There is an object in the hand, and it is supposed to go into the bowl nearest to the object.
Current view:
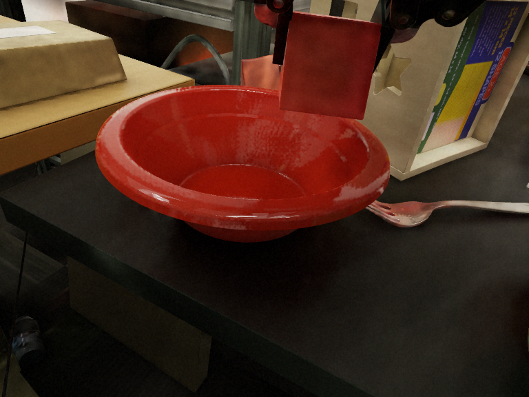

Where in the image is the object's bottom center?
(316, 104)
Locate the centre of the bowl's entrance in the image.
(248, 130)
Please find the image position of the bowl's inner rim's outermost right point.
(367, 146)
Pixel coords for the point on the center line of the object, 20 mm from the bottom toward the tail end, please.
(323, 69)
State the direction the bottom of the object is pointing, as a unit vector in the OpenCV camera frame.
[-0.11, 0.88, 0.46]
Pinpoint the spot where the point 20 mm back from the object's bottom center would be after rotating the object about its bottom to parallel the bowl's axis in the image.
(323, 70)
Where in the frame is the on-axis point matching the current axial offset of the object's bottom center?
(251, 96)
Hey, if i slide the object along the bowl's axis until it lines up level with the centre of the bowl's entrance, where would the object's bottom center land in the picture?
(310, 138)
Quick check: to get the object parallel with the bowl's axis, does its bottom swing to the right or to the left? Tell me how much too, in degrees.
0 degrees
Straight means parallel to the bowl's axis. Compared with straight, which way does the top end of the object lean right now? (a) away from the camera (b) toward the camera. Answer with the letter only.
a
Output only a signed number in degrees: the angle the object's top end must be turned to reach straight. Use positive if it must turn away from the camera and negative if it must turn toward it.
-7
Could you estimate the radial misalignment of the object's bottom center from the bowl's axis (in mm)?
38.8
